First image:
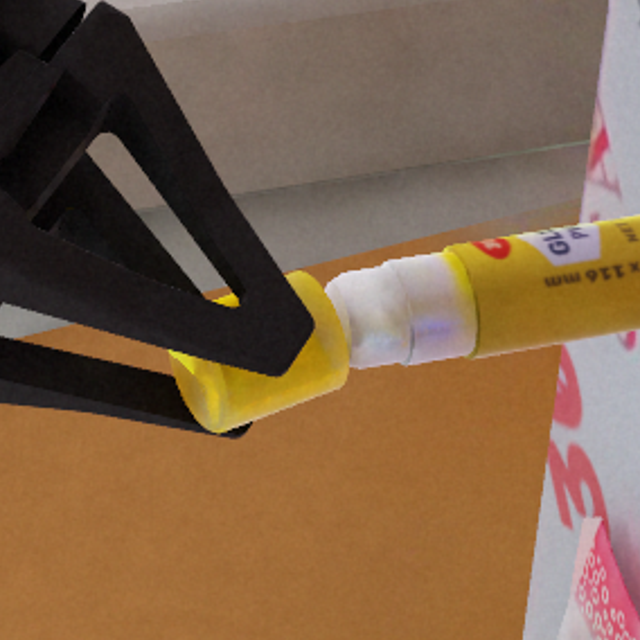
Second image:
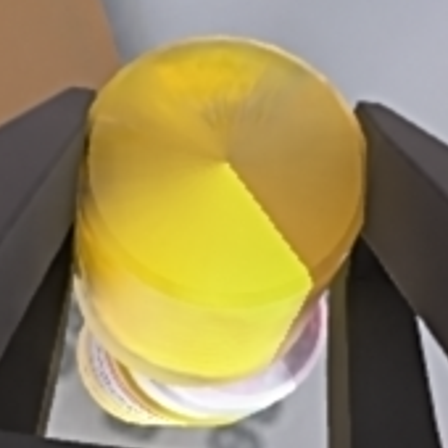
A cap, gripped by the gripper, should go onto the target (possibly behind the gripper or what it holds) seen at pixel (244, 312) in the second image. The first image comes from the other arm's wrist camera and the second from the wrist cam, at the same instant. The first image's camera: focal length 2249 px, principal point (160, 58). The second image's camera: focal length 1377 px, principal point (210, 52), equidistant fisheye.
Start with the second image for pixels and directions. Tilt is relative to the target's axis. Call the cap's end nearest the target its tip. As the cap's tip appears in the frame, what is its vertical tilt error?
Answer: Tip tilted down

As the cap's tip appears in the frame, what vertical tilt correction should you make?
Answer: Tip tilted up

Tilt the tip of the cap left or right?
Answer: Left

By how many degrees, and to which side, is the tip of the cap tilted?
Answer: 3° to the right

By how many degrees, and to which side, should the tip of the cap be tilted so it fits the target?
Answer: 3° to the left

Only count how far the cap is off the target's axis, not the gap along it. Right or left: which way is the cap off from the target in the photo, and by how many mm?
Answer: Left, 6.1 mm

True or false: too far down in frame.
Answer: False
